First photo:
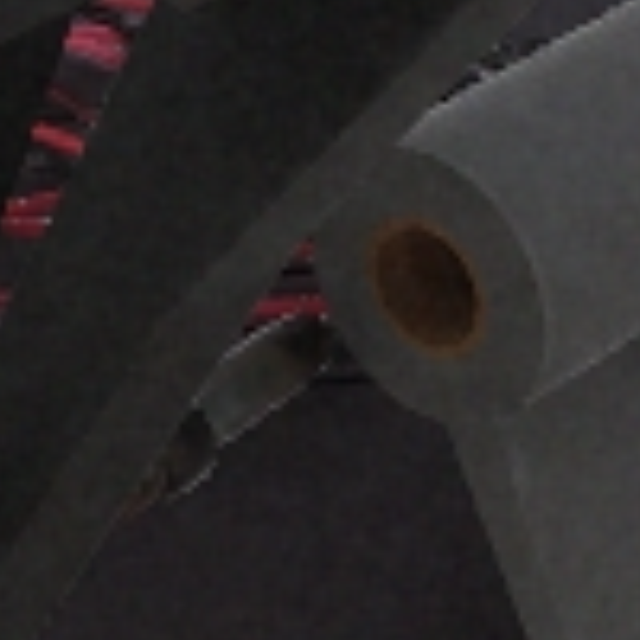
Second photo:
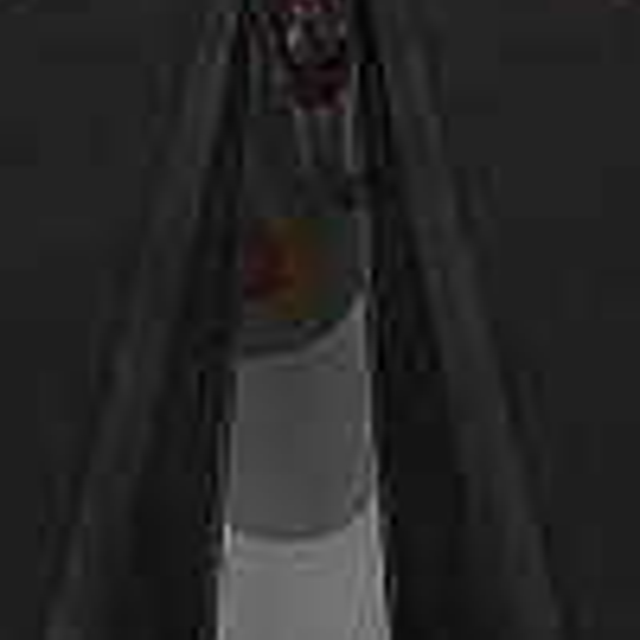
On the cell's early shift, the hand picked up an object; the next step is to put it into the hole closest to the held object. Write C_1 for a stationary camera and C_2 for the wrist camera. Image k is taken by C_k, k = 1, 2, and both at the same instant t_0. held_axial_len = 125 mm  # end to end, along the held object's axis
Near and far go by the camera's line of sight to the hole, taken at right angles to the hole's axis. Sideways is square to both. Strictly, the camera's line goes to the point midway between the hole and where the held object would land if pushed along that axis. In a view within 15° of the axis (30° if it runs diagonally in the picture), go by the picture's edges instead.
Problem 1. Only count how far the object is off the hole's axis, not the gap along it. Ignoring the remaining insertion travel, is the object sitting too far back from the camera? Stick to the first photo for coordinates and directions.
Yes.
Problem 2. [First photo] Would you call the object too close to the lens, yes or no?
No
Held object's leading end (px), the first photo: (318, 333)
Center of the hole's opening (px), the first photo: (425, 287)
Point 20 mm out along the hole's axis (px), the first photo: (176, 436)
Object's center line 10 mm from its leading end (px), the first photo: (198, 417)
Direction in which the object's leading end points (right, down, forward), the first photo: [0.63, -0.44, 0.64]
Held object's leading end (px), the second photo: (330, 171)
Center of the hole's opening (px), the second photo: (249, 259)
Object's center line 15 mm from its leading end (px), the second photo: (314, 46)
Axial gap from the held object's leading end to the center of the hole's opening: 0.4 mm
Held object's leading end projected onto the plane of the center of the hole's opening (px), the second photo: (330, 174)
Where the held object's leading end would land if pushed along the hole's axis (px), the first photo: (323, 330)
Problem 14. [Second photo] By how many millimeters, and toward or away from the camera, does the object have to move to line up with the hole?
6.5 mm toward the camera.
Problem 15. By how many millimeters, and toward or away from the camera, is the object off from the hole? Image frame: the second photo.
6.5 mm away from the camera.
